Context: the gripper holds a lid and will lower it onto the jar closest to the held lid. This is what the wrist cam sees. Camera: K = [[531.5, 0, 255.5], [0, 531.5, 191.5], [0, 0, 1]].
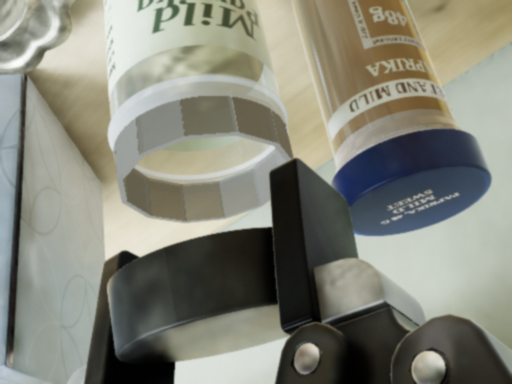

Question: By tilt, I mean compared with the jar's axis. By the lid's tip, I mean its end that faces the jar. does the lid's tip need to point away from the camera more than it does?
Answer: yes
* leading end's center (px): (219, 270)
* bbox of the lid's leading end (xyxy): [106, 225, 324, 304]
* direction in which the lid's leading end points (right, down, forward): [-0.22, -0.89, 0.40]
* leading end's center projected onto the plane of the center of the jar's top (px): (206, 183)
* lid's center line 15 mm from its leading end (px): (232, 334)
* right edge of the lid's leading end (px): (324, 248)
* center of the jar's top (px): (207, 183)
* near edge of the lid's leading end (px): (214, 232)
